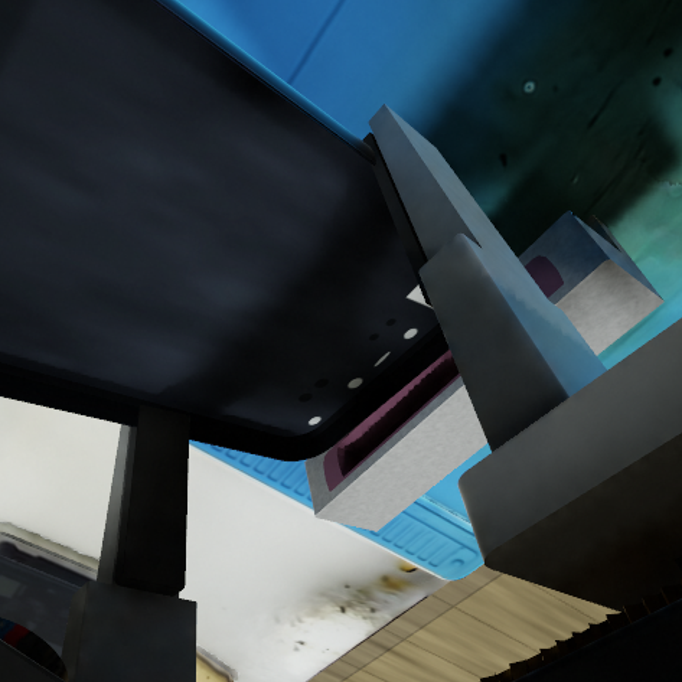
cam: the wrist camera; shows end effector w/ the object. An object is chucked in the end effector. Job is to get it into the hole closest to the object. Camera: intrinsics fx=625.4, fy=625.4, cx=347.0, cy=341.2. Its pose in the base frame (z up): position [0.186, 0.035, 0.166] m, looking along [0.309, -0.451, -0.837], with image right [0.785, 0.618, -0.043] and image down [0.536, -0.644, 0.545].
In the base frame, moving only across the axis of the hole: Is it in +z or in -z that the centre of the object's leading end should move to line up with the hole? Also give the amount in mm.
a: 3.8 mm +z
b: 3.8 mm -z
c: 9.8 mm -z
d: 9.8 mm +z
c
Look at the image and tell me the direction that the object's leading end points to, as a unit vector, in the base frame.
[0.90, -0.07, -0.42]
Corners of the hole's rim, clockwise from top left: x=334, y=448, x=523, y=271, x=541, y=299, x=342, y=478
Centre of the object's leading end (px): x=404, y=372
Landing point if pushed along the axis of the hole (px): x=456, y=395
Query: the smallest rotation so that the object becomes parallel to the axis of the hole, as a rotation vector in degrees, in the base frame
[1, -6, 4]
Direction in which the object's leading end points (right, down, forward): [0.69, 0.30, 0.66]
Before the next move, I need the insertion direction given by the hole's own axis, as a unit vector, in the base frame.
[0.95, 0.00, -0.32]
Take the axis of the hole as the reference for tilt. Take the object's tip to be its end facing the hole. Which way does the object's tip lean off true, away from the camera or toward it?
Away
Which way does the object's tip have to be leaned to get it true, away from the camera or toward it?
Toward
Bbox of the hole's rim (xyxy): [334, 271, 541, 478]
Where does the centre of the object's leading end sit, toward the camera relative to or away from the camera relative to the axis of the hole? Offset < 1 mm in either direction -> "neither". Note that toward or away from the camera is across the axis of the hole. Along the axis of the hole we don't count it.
Toward
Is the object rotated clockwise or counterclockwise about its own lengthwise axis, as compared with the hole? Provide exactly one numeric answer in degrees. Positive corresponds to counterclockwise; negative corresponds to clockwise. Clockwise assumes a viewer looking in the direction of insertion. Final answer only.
-1
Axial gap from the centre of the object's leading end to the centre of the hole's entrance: 18.9 mm
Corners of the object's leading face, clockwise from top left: x=313, y=435, x=502, y=272, x=518, y=295, x=320, y=458
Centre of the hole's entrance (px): x=425, y=383
